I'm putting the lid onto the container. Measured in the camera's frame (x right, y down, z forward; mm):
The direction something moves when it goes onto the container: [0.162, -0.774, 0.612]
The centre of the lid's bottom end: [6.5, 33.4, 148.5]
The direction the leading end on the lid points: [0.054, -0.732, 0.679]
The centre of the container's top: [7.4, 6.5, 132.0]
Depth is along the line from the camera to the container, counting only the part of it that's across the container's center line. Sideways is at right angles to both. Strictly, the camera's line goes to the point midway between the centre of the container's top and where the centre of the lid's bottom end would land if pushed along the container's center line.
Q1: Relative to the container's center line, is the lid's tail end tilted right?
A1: yes
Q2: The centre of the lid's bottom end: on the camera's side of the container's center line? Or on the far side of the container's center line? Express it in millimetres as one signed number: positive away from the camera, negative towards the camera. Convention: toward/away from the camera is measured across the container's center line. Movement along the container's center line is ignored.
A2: 30
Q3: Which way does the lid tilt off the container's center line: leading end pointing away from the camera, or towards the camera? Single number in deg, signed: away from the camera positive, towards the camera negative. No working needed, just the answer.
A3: 5
